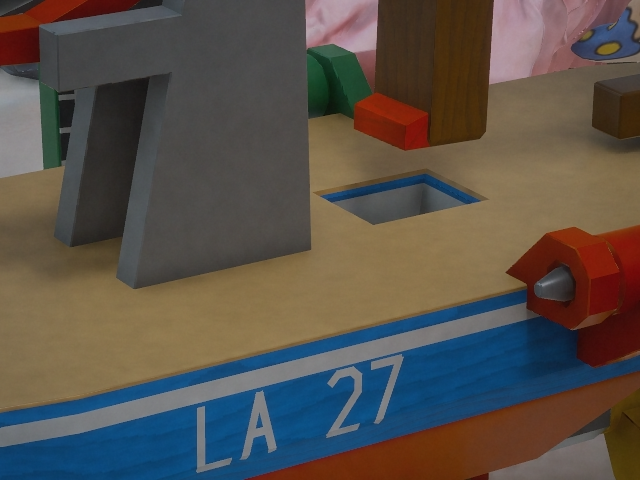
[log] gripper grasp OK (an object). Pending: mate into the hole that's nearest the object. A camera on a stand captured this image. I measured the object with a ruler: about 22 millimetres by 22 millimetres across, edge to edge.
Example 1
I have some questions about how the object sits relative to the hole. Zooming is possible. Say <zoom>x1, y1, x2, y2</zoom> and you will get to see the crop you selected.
<zoom>190, 0, 540, 350</zoom>
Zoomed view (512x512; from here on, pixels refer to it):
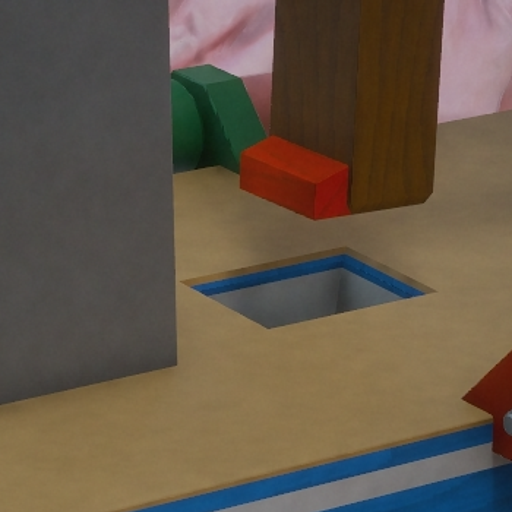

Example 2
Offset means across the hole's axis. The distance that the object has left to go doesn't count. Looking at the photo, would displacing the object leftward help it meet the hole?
Yes

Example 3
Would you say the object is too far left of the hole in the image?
No

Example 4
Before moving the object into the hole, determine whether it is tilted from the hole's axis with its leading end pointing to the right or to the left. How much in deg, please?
Left, 1 degree

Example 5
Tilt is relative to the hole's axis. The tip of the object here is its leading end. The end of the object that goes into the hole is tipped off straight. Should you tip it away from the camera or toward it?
away

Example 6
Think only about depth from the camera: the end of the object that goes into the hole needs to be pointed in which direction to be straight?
Away from the camera
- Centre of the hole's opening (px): [308, 286]
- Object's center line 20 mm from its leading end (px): [339, 70]
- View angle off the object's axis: 74 degrees
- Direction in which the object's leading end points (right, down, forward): [-0.04, 0.95, 0.31]
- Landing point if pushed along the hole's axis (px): [330, 287]
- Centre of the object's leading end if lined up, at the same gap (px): [310, 195]
